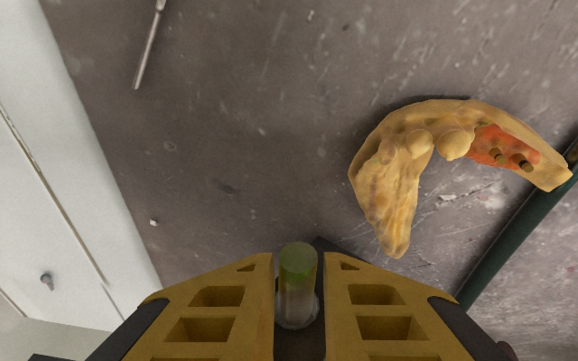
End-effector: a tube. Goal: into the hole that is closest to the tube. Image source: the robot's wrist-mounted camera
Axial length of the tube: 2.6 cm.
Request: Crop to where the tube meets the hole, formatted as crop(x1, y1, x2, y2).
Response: crop(240, 211, 390, 361)
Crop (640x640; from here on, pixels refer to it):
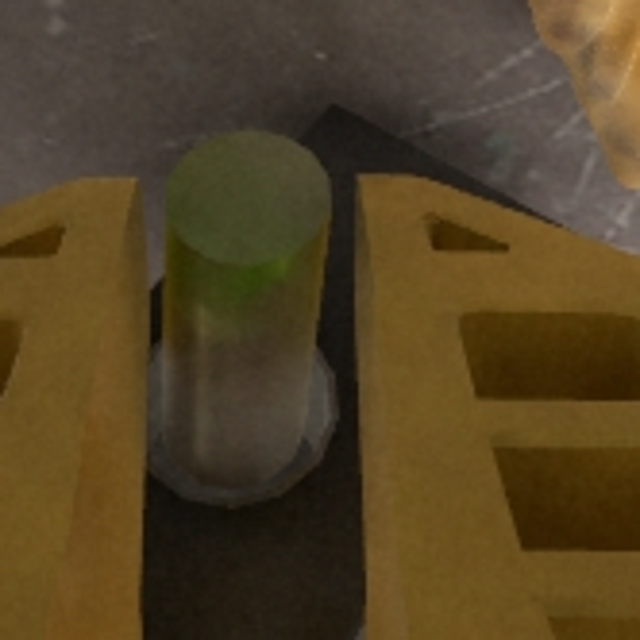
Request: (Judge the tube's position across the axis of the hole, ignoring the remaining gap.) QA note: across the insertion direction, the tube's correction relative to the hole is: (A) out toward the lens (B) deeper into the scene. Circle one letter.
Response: B
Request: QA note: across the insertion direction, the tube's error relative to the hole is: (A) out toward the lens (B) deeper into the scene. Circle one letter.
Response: A
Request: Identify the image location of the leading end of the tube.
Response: (233, 419)
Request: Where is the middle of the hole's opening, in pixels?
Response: (233, 401)
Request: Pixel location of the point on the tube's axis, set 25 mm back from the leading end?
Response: (244, 209)
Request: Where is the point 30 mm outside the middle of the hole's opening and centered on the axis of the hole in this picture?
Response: (242, 150)
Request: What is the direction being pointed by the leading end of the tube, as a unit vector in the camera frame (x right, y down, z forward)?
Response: [-0.02, 0.82, 0.58]
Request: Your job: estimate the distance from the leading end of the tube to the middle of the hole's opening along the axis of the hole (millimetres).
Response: 3 mm
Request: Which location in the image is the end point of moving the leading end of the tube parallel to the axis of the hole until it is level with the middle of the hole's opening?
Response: (232, 439)
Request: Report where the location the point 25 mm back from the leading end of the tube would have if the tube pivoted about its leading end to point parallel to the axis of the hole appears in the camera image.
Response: (241, 209)
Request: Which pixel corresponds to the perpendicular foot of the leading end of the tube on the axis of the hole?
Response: (233, 381)
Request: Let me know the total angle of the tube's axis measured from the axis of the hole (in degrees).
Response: 0 degrees
